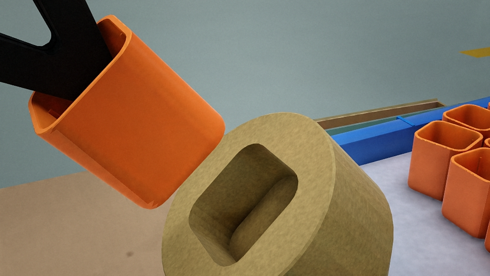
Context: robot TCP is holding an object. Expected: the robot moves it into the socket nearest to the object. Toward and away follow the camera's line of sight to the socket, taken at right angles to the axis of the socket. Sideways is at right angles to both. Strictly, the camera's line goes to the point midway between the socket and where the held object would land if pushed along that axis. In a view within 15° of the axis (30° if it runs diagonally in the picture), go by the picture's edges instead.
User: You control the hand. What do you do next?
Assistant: It's lined up and straight, so guide it straight in.
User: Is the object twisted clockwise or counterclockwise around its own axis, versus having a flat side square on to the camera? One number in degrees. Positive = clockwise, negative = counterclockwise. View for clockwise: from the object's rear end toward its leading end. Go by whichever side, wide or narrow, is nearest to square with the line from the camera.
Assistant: 6
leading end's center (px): (174, 151)
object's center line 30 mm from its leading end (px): (91, 83)
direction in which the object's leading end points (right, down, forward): [0.61, 0.57, 0.55]
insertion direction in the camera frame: [0.61, 0.55, 0.57]
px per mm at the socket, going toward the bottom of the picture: 3.3
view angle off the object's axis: 61°
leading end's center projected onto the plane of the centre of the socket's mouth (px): (240, 202)
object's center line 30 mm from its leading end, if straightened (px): (90, 85)
